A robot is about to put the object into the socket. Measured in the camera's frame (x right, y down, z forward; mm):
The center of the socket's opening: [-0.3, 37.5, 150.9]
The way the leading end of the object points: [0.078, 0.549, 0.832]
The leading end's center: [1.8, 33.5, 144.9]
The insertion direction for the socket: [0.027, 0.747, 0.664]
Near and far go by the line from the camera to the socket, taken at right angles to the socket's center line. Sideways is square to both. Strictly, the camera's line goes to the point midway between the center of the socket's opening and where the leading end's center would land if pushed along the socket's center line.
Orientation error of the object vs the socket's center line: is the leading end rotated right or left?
right
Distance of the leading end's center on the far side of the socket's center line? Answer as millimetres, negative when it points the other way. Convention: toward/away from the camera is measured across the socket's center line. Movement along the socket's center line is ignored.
-2
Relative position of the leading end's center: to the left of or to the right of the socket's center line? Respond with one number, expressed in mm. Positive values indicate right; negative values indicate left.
2
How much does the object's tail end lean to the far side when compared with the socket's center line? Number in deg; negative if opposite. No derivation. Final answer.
-15
